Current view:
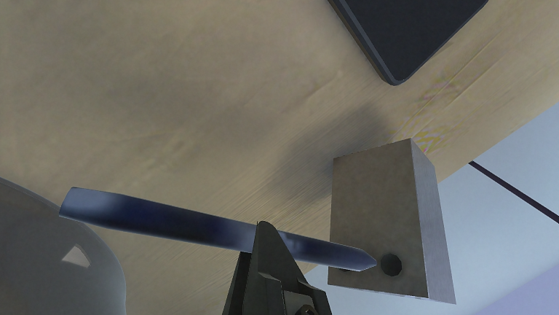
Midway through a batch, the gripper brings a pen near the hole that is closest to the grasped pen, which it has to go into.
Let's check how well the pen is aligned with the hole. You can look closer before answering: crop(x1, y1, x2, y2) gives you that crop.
crop(310, 195, 430, 315)
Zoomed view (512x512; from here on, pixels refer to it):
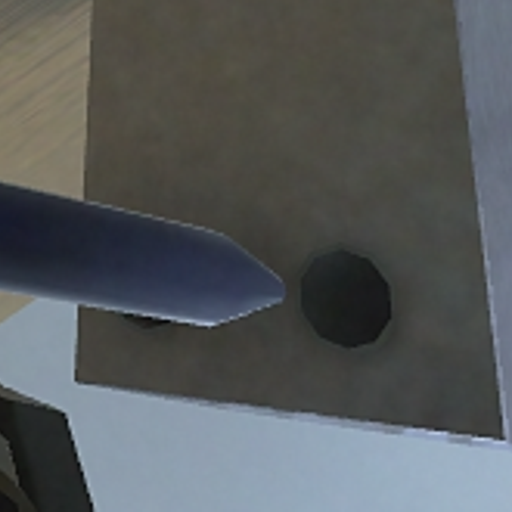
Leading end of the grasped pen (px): (275, 289)
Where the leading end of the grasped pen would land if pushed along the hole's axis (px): (331, 308)

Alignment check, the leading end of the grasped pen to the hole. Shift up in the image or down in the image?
Up

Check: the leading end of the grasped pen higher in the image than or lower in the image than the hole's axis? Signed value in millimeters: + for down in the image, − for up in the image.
1.9
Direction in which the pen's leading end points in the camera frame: [0.83, 0.32, 0.45]
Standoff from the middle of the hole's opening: 16.7 mm
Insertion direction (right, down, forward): [0.69, 0.41, 0.59]

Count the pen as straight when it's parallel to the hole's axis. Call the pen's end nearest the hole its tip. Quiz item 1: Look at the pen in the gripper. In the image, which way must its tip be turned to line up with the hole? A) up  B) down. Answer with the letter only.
B

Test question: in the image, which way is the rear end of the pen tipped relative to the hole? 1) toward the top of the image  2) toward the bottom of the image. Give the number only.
2
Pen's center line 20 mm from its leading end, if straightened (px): (195, 263)
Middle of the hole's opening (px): (344, 298)

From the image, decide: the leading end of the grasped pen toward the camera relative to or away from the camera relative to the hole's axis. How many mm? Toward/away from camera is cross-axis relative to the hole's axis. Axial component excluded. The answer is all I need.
Away, 1.4 mm

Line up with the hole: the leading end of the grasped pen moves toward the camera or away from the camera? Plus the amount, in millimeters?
Toward, 1.4 mm

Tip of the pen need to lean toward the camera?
No

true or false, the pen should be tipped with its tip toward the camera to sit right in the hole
false
